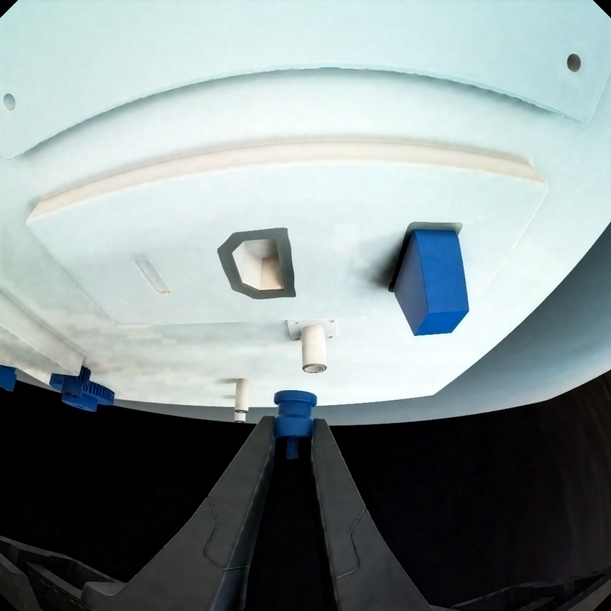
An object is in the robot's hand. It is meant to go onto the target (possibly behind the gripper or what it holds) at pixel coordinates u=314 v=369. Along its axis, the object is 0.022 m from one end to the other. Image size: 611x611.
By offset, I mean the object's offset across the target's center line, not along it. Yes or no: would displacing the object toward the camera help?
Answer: Yes

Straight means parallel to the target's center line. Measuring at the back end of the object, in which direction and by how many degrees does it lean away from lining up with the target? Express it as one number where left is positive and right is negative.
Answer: +4°

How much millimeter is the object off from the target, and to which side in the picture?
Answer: 6.7 mm to the left

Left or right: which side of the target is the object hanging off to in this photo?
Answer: left
